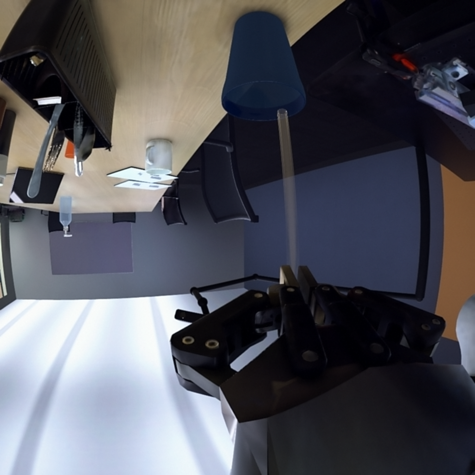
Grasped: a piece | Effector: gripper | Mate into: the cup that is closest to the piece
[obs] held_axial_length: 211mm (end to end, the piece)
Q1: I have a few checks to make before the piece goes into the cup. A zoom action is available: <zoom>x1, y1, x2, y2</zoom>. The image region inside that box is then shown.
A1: <zoom>150, 20, 370, 240</zoom>
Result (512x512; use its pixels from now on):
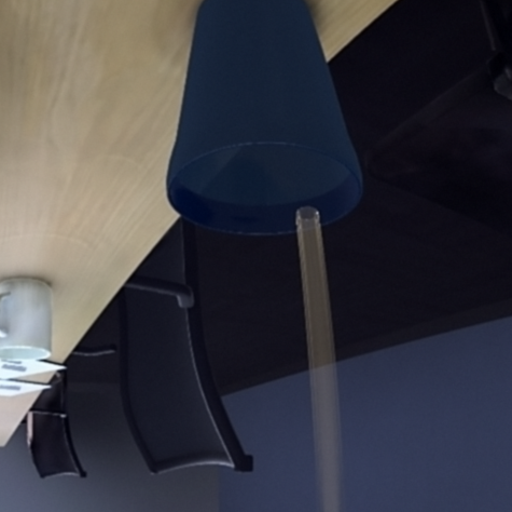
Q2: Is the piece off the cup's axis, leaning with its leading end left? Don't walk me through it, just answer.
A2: Yes
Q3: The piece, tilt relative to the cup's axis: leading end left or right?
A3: Left
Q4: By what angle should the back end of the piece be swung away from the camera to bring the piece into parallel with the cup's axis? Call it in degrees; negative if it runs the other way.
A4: 17
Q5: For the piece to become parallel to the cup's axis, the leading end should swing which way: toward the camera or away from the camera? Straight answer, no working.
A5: Toward
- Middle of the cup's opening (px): (264, 195)
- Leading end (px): (307, 213)
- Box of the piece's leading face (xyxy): [295, 206, 318, 221]
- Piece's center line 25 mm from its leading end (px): (312, 257)
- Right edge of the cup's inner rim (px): (358, 194)
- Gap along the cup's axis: 10.8 mm
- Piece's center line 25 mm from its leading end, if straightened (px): (310, 266)
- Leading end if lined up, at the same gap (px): (265, 216)
